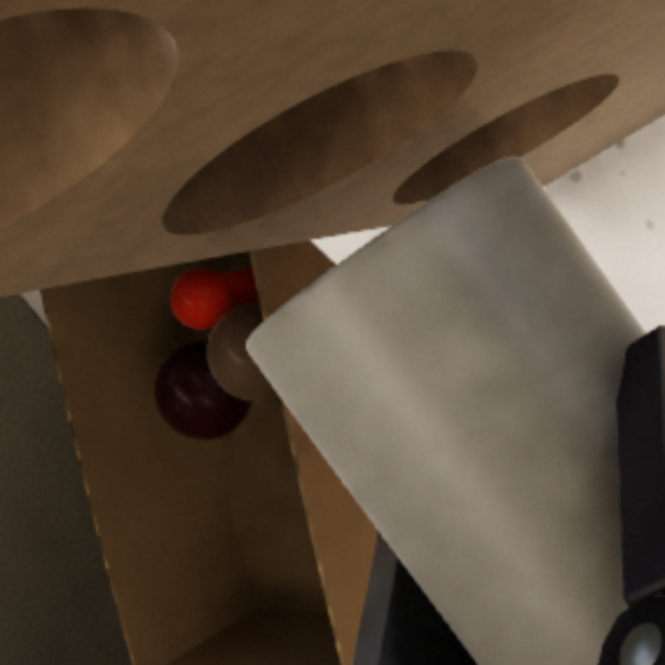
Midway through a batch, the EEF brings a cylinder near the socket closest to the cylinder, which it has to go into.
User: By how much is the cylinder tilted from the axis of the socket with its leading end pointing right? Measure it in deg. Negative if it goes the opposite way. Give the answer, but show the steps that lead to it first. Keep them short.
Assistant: Leading end at (378, 248)
50 mm back along its center line: (606, 563)
If it were straight, that would be at (562, 596)
The difference has a component of 53.9 px right
At about 7.82 px/mm, that's 53.9 / 7.82 = 6.9 mm
Its rear end leans asin(6.9 / 50) = 8° that way, so its leading end points left
So: -8
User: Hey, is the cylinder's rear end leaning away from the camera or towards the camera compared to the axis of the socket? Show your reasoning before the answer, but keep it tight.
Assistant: If it were straight, the cylinder would be seen about 82° from end-on
It's seen about 85° from end-on
Its rear end leans 85 - 82 = 3° away from the camera, so its leading end points towards the camera
So: away
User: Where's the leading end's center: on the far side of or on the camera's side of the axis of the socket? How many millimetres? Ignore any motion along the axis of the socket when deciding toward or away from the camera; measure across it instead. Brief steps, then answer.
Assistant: Leading end at (378, 248), socket at (322, 147)
Gap along the axis ≈ 13.6 mm
Pushed straight in, it lands at (330, 156)
Its miss has a component of 11.2 px away from the camera
Scale that way ≈ 1.87 px/mm
Offset = 11.2 / 1.87 = 6.0 mm
So: 6.0 mm to the far side
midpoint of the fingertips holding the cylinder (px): (577, 449)
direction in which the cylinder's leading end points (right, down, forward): [-0.58, -0.81, -0.01]
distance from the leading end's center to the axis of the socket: 6.0 mm
